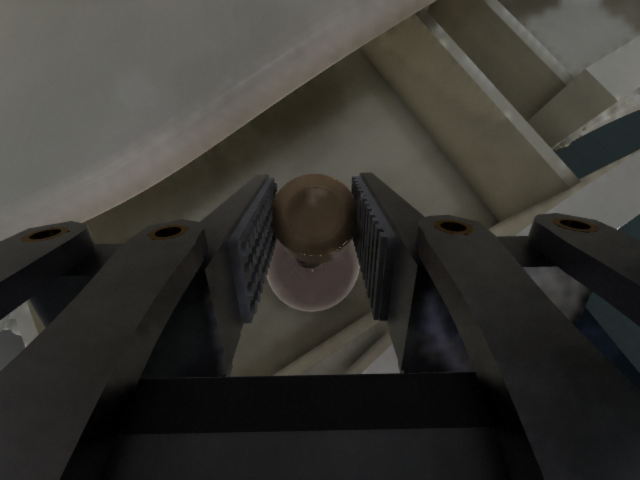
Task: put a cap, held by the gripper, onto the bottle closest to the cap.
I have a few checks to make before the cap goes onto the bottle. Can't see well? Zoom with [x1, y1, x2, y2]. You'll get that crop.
[220, 170, 370, 320]
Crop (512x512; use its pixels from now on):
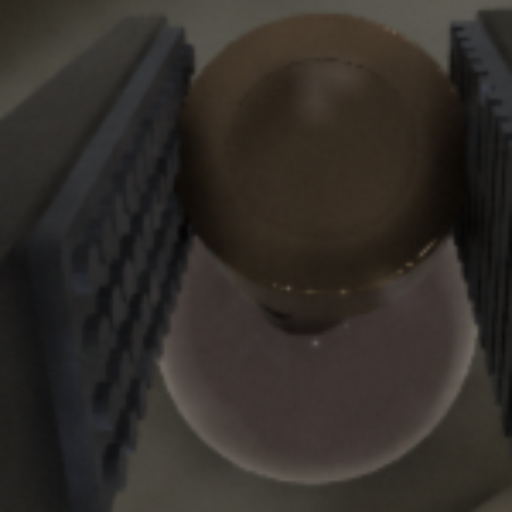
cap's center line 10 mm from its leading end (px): (323, 162)
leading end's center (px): (325, 191)
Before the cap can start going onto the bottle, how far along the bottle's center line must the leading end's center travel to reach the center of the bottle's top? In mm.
Can't tell exactly when looking along the axis: roughly 55 to 72 mm. A look from the side would help.
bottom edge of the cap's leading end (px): (324, 321)
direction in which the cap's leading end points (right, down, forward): [0.00, 0.24, 0.97]
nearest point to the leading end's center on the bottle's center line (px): (261, 141)
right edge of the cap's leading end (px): (457, 190)
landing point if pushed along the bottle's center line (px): (338, 285)
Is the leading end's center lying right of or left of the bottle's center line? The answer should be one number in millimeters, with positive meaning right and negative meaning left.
7
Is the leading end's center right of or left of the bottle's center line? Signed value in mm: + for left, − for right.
-7
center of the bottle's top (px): (296, 252)
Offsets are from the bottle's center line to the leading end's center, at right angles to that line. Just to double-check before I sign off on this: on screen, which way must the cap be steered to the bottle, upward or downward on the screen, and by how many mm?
Upward, 6 mm
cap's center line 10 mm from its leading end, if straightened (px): (321, 163)
